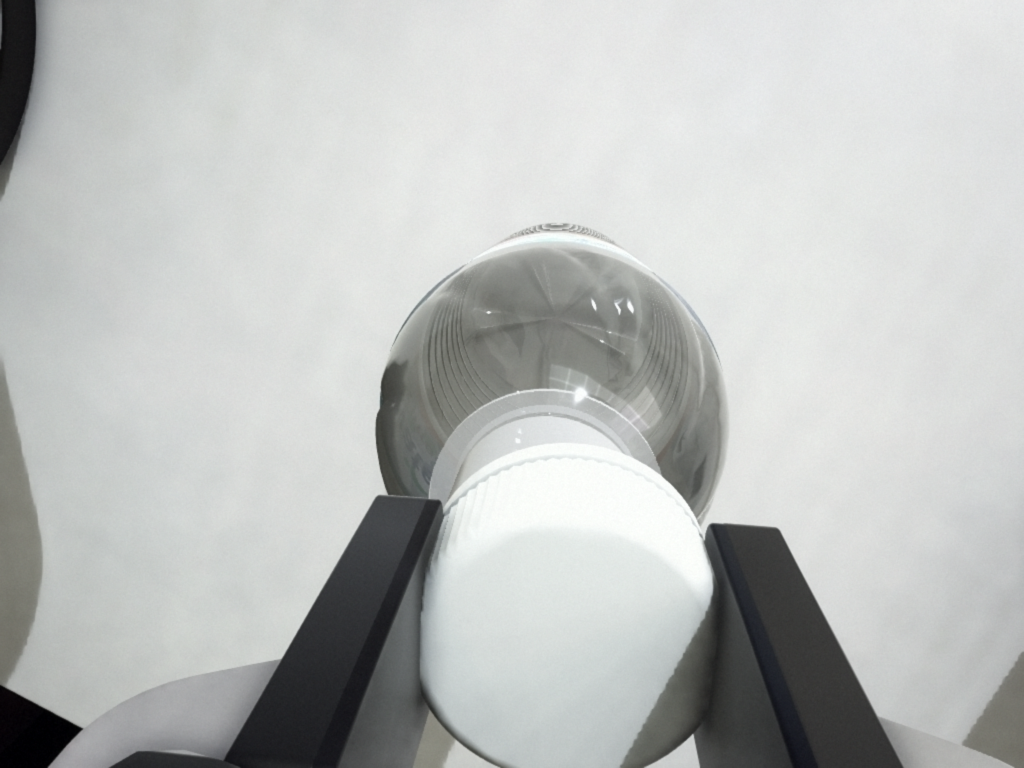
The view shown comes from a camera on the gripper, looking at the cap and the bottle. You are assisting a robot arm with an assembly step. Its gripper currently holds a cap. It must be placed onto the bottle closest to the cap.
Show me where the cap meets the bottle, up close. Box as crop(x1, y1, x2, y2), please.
crop(260, 258, 770, 768)
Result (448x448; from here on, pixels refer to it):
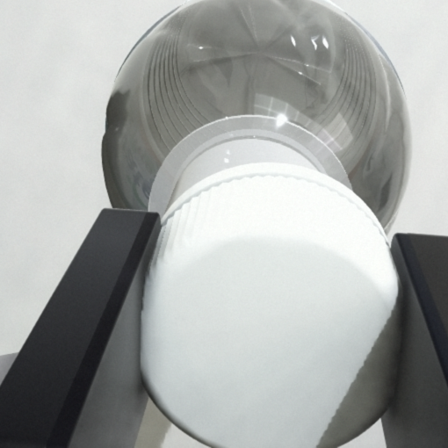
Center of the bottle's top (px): (251, 218)
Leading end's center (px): (268, 277)
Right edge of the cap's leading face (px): (393, 281)
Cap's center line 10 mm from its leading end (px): (269, 323)
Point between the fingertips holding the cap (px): (270, 295)
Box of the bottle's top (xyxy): [147, 117, 356, 314]
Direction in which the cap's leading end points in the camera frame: [0.06, -0.28, 0.96]
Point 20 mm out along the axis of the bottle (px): (248, 279)
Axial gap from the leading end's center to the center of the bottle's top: 20.5 mm
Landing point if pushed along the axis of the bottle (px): (267, 215)
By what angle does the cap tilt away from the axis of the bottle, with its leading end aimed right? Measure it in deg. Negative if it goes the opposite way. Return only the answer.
0
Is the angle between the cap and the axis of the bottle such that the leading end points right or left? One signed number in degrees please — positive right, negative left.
0
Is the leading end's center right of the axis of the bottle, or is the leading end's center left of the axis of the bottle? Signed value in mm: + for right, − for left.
2.5
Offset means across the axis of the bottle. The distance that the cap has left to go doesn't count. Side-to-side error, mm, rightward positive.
2.5 mm
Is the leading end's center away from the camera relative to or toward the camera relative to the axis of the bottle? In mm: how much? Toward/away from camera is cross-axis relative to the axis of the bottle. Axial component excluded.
Toward, 0.6 mm
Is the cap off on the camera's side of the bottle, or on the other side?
the camera's side
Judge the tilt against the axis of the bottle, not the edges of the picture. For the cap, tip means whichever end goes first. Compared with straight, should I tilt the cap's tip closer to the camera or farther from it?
Farther from the camera.
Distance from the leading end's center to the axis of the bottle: 2.6 mm
